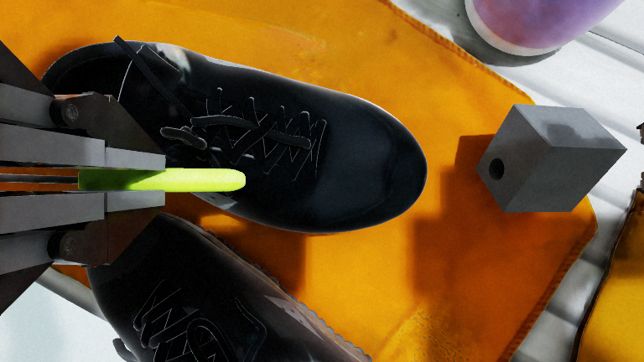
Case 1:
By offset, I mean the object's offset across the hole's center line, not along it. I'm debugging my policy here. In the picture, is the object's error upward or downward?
Downward

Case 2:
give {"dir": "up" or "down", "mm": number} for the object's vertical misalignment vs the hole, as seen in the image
{"dir": "down", "mm": 7.5}

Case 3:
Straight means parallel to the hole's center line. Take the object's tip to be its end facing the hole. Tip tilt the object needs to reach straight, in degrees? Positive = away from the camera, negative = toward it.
-17°

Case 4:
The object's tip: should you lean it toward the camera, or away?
toward

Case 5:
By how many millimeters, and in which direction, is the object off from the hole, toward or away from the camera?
3.3 mm toward the camera
